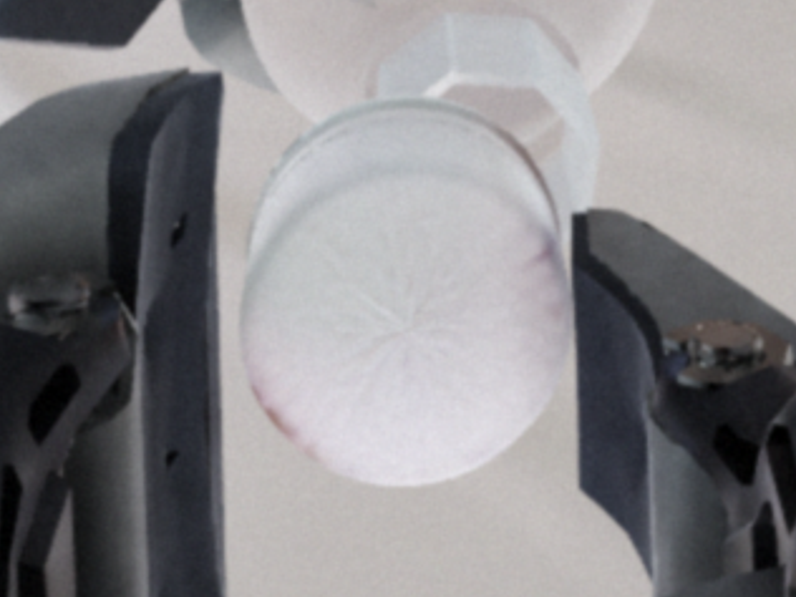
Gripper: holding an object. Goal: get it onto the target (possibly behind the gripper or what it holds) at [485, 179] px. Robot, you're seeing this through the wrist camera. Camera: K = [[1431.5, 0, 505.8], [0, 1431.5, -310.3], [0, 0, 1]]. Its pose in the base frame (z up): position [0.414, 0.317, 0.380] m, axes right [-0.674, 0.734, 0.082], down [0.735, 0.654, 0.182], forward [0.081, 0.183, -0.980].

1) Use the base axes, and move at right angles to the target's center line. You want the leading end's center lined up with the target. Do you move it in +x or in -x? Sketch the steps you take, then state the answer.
Move right ≈ 9.5 mm, along [-0.72, 0.69, 0.00]
Move away from the camera ≈ -1.3 mm, along [0.69, 0.72, 0.00]
x: 9.5 × -0.72 + -1.3 × 0.69 = -7.7 mm
So: -x
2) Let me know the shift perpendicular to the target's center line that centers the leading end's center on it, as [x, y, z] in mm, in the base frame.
[-7.8, 5.6, 0.0]
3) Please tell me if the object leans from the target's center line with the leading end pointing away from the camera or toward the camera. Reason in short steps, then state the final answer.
If it were straight, the object would be seen about 32° from end-on
It's seen about 24° from end-on
Its tail end leans 32 - 24 = 8° toward the camera, so its leading end points away from the camera
So: Away
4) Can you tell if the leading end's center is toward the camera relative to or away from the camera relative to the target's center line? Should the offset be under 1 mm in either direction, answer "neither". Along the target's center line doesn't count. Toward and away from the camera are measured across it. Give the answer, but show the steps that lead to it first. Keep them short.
Leading end at (404,248), target at (485,179)
Gap along the axis ≈ 10.1 mm
Pushed straight on, it lands at (403,198)
Its miss has a component of 10.7 px away from the camera
Scale that way ≈ 8.02 px/mm
Offset = 10.7 / 8.02 = 1.3 mm
So: Away
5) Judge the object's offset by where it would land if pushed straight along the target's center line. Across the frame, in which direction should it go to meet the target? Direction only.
right
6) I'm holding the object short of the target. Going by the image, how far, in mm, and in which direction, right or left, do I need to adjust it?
9.5 mm, right
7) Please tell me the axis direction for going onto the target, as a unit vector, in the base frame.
[0.00, 0.00, -1.00]
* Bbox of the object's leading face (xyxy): [248, 94, 559, 399]
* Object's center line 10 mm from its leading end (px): (405,290)
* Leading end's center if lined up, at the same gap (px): (491,227)
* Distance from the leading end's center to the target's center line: 9.6 mm
